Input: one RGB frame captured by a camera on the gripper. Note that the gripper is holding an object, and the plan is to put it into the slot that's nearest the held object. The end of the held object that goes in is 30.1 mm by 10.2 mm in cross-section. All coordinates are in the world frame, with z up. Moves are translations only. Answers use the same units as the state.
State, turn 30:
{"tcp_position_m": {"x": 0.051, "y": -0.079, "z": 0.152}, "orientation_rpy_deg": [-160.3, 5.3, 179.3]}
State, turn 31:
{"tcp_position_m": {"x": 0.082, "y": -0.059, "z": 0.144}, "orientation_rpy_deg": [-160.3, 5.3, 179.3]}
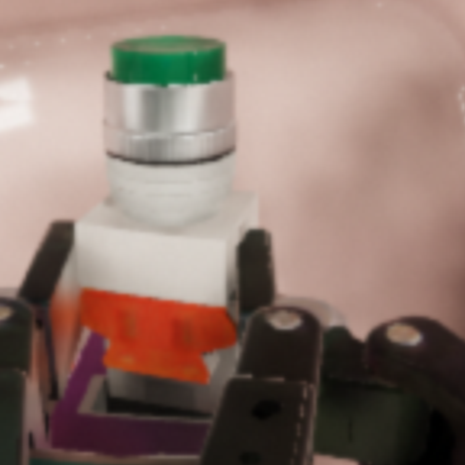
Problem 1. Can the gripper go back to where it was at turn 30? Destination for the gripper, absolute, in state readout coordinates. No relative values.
{"x": 0.051, "y": -0.079, "z": 0.152}
